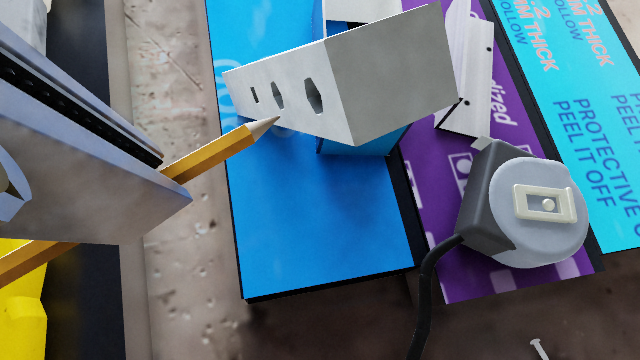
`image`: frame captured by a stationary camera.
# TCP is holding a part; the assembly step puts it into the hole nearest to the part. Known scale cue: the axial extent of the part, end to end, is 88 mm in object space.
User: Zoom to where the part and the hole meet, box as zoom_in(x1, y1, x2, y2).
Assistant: zoom_in(190, 30, 330, 170)
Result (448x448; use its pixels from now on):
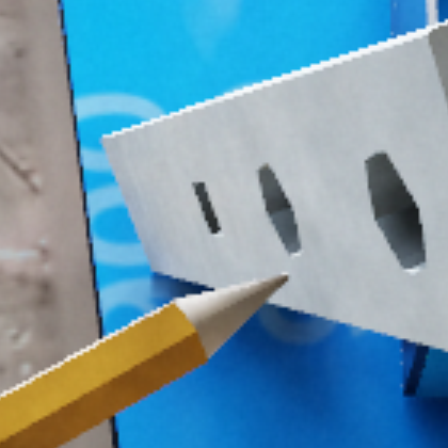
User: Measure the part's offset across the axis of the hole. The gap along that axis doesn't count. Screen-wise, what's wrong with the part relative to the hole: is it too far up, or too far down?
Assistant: It's too far down on the screen.
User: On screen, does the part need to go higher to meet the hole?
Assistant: Yes
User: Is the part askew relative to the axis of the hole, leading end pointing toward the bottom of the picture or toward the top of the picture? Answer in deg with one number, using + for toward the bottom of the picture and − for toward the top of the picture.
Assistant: -7
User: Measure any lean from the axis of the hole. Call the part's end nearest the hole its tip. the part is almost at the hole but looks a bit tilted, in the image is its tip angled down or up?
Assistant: its tip is angled up.
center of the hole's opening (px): (279, 211)
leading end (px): (288, 275)
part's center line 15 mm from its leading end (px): (161, 347)
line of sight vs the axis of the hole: 75°
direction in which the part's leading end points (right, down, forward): [0.80, -0.52, 0.31]
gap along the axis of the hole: 1.5 mm
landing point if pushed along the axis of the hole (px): (301, 270)
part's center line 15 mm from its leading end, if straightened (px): (150, 329)
